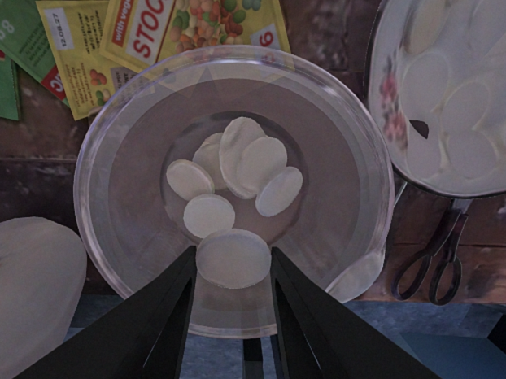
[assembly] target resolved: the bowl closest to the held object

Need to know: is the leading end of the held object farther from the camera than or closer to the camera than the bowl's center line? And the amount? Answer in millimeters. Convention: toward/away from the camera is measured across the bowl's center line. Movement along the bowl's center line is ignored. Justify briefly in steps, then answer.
Leading end at (233, 256), bowl at (234, 228)
Gap along the axis ≈ 12.4 mm
Pushed straight in, it lands at (233, 243)
Its miss has a component of 15.6 px farther from the camera
Scale that way ≈ 1.51 px/mm
Offset = 15.6 / 1.51 = 10.3 mm
So: farther, 10.3 mm
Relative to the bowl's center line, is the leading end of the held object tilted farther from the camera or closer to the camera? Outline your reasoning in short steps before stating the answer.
Leading end at (233, 256)
10 mm back along its center line: (234, 272)
If it were straight, that would be at (233, 269)
The difference has a component of 3.3 px farther from the camera
At about 1.67 px/mm, that's 3.3 / 1.67 = 2.0 mm
Its back end leans asin(2.0 / 10) = 12° that way, so its leading end points closer to the camera
So: closer
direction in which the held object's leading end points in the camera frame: [-0.02, -0.51, 0.86]
